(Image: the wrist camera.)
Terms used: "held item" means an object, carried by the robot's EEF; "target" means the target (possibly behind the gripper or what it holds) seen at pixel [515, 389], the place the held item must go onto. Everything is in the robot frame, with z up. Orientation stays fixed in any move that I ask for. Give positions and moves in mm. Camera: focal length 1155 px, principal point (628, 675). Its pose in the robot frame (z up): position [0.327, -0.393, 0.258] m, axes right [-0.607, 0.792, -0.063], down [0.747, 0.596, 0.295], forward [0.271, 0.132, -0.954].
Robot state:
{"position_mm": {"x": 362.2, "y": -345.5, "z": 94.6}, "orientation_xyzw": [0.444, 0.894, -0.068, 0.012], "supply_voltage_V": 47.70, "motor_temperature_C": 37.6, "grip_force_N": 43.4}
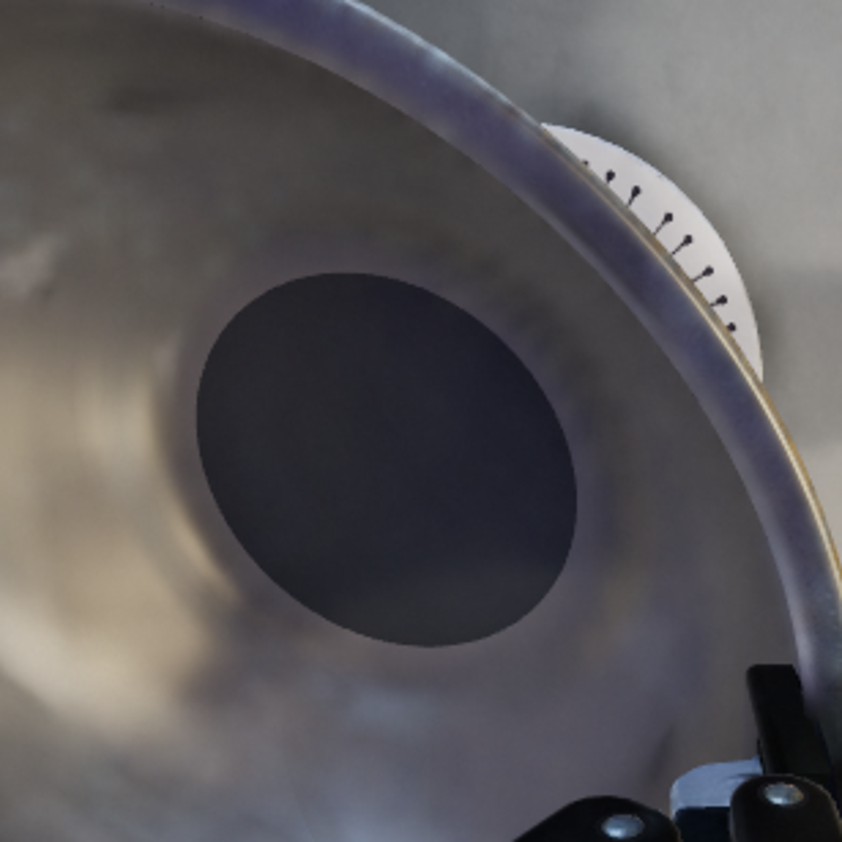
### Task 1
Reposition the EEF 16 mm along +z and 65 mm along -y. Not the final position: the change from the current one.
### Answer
{"x": 0.0, "y": -65.0, "z": 16.0}
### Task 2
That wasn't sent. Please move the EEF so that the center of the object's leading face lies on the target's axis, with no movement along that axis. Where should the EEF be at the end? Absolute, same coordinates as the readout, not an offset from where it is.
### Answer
{"x": 335.6, "y": -336.5, "z": 94.6}
